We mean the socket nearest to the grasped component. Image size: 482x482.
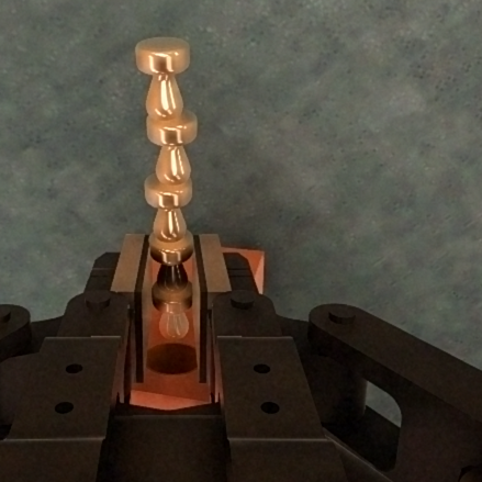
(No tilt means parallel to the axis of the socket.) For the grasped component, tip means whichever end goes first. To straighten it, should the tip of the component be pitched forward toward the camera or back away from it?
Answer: The tip should be pitched forward toward the camera.
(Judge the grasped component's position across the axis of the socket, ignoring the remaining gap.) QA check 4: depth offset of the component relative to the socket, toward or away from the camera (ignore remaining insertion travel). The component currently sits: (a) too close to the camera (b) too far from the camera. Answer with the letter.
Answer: b
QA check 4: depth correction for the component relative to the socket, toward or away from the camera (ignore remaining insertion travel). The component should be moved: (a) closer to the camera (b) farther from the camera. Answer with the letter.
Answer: a
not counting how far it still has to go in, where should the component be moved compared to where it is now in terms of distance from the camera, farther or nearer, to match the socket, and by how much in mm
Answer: nearer, 3.6 mm
